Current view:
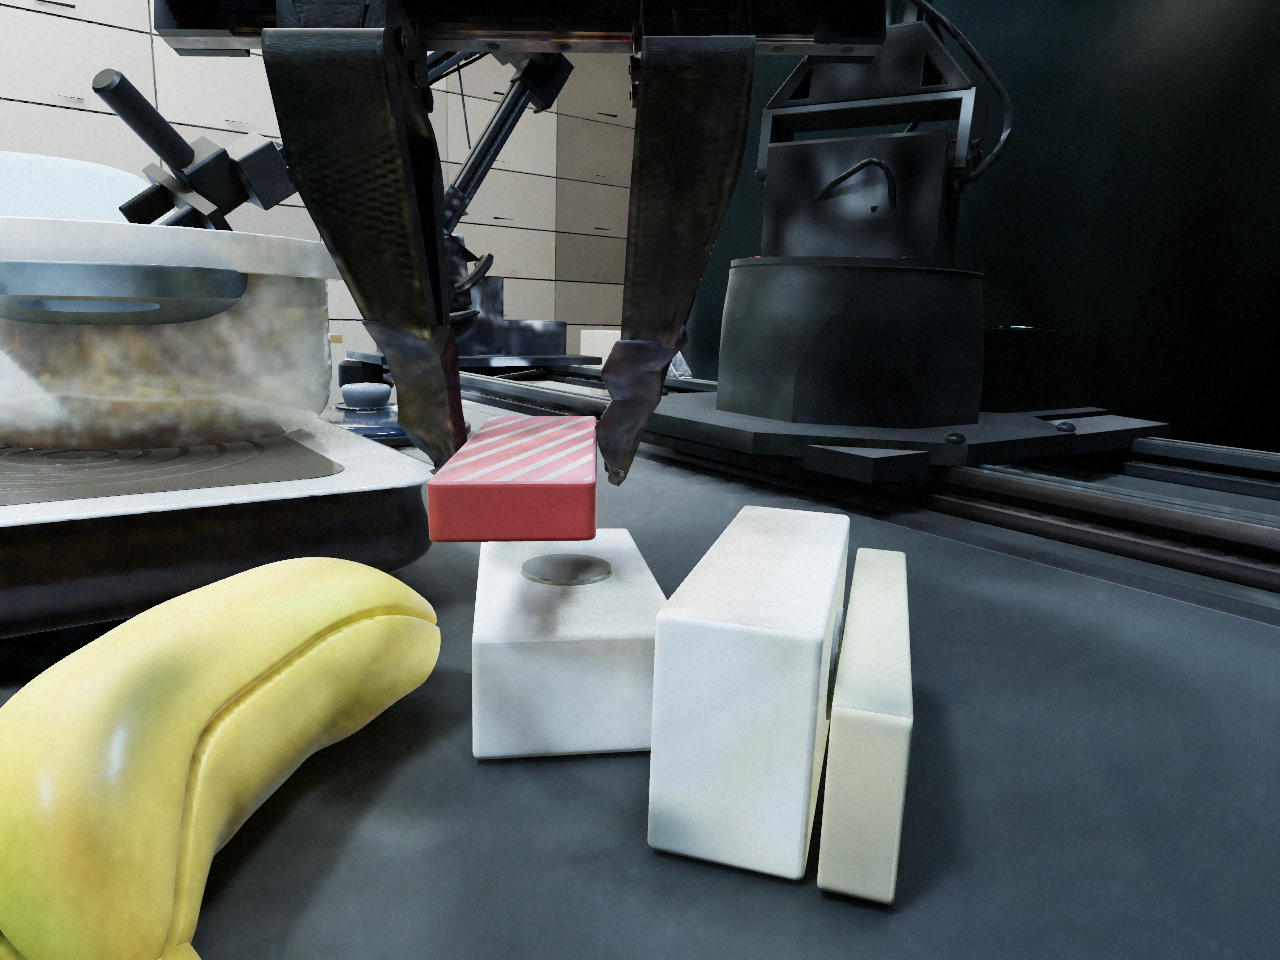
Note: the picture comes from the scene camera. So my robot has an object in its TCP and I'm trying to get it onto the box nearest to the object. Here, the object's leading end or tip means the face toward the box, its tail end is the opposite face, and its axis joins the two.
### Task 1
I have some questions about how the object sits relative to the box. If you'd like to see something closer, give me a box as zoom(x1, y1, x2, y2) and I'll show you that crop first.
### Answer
zoom(380, 360, 660, 640)
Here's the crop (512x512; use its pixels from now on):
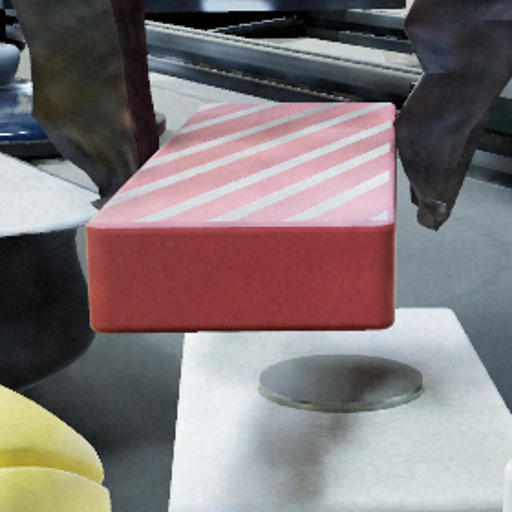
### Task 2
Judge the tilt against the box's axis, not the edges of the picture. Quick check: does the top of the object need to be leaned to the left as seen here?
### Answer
No.
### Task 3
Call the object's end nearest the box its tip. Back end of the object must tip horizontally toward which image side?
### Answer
Right
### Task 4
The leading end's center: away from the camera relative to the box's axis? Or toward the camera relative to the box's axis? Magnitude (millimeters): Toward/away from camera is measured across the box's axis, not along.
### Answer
7 mm toward
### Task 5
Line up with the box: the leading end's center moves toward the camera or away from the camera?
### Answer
Away
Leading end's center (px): (277, 235)
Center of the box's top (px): (342, 377)
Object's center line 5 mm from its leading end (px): (276, 188)
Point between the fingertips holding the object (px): (281, 225)
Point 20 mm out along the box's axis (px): (345, 202)
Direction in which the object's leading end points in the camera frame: [0.00, 0.98, 0.20]
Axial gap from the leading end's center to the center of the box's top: 18 mm
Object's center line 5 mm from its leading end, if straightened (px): (278, 188)
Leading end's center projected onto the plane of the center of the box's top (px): (276, 395)
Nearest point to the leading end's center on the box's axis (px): (345, 223)
